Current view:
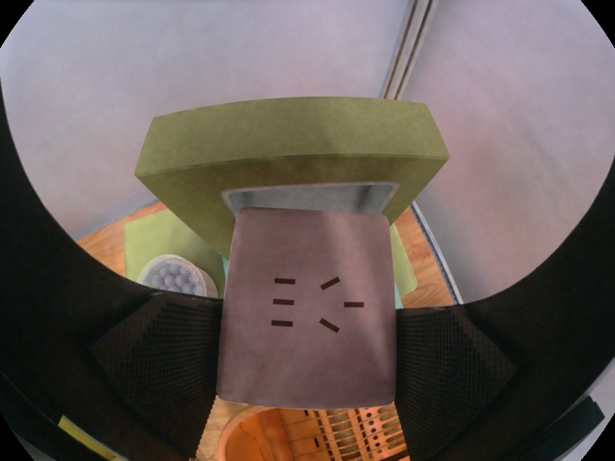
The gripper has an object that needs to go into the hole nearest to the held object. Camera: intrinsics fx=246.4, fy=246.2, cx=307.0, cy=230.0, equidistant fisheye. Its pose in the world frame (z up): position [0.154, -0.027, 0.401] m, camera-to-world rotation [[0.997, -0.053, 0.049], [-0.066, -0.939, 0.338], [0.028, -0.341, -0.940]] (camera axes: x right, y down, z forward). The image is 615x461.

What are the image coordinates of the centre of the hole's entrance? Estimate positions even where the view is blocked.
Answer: [309, 219]

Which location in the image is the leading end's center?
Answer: [310, 237]

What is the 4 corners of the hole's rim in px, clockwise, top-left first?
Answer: [225, 192], [395, 184], [360, 236], [254, 242]

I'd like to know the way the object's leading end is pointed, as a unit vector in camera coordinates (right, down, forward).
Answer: [0.04, -0.90, 0.43]

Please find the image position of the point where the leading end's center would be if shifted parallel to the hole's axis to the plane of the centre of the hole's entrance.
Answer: [309, 222]

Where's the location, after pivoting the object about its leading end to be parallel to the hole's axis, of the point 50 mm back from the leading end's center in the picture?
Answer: [319, 343]

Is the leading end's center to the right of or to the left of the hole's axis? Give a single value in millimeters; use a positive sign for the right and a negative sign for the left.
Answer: -0.3

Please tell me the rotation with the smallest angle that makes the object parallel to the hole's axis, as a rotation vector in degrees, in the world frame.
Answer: [5, 0, 7]

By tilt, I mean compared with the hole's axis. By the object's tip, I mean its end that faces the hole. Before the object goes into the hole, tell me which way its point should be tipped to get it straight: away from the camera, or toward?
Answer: Toward

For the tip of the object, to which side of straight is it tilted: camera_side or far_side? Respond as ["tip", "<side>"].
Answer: ["tip", "far_side"]

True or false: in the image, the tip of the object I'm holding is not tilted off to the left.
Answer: True

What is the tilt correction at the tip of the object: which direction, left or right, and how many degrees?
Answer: Left, 6°

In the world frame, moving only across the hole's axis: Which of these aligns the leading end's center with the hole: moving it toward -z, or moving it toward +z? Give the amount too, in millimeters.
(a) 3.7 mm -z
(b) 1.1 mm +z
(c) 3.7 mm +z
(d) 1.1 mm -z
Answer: c

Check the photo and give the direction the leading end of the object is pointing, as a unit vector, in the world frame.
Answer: [0.11, 0.99, -0.09]

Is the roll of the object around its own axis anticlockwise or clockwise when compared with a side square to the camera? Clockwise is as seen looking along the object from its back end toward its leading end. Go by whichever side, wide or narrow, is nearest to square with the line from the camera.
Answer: Clockwise

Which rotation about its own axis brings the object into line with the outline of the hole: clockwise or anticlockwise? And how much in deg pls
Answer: Anticlockwise, 1°

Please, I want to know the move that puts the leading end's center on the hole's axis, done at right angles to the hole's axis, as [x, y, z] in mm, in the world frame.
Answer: [0.0, 0.0, 3.7]

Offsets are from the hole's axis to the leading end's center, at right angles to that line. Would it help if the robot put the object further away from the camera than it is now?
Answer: No
